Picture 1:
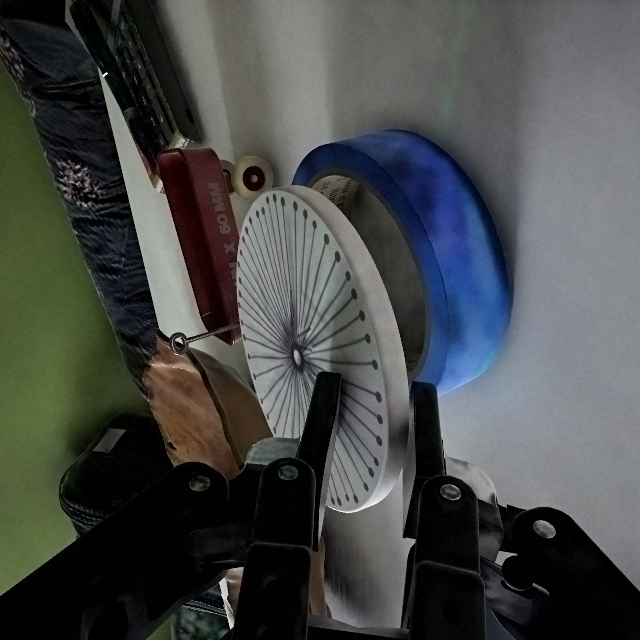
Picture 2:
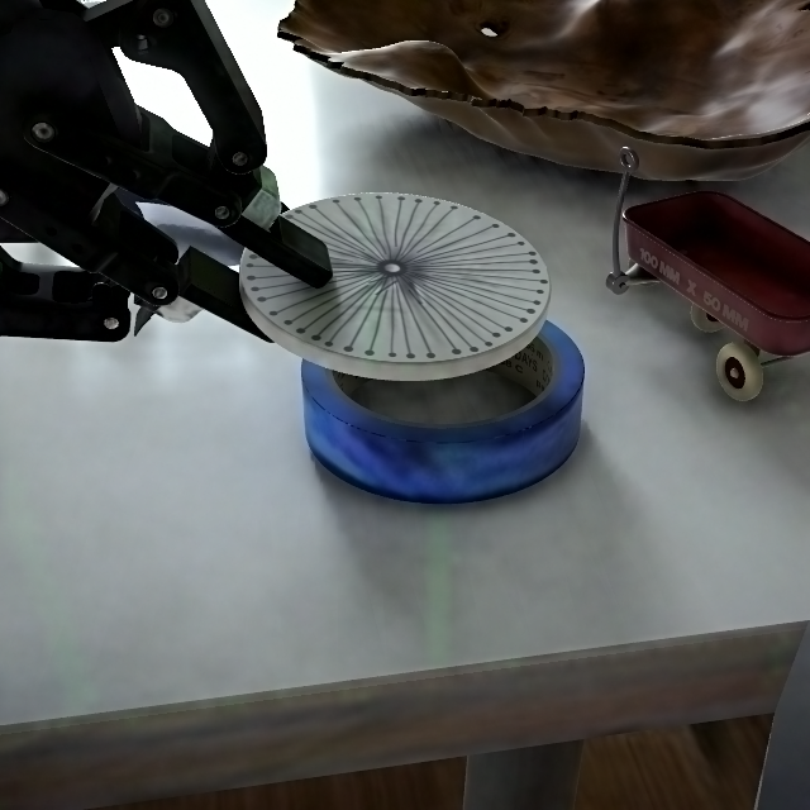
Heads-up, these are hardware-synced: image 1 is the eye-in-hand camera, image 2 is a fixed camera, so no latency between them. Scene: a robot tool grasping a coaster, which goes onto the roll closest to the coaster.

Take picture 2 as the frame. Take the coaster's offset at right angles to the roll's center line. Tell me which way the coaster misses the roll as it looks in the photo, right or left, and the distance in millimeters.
Left, 16.0 millimeters
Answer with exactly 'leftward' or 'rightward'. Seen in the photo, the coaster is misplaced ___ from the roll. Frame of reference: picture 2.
leftward
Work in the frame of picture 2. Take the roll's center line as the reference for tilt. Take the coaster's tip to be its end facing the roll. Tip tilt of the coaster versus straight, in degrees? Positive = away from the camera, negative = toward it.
+5°
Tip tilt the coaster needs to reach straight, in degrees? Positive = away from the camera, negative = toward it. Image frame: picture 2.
-5°
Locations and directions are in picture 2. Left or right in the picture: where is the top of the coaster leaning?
Right
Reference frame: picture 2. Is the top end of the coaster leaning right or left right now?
Right
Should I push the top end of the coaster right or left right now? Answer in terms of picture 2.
Left
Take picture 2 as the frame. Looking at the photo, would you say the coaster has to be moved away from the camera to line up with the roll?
No
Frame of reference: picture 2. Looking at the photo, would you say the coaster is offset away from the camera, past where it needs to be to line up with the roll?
Yes
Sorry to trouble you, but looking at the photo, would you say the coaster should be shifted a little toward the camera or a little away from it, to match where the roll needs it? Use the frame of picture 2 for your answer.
toward
